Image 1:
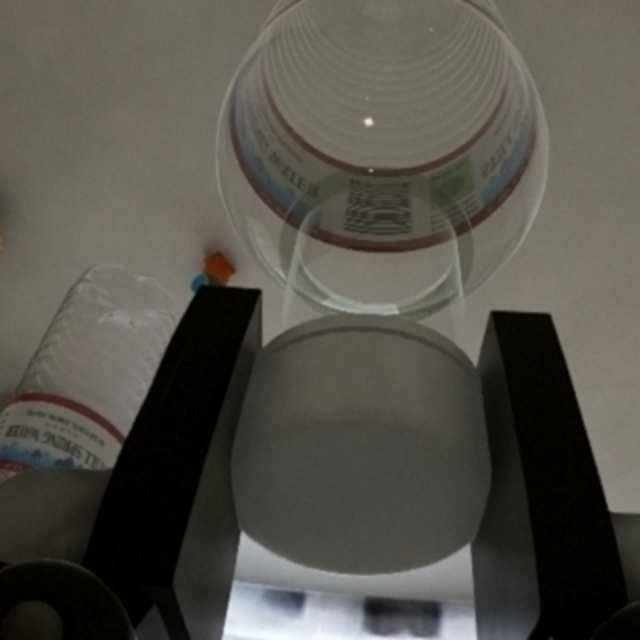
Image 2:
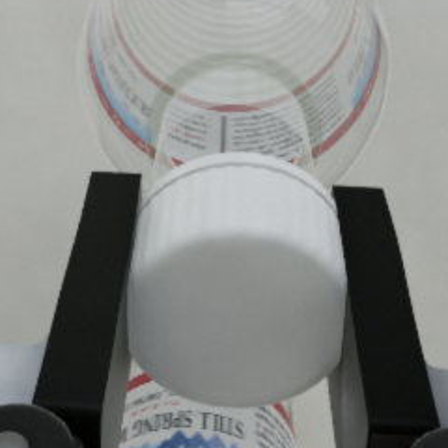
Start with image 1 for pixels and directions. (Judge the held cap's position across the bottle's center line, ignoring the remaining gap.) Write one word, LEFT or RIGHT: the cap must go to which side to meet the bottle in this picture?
RIGHT
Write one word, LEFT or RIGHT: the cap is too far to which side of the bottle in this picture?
LEFT
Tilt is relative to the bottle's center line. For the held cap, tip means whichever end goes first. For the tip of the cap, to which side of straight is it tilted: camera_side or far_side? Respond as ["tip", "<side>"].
["tip", "far_side"]
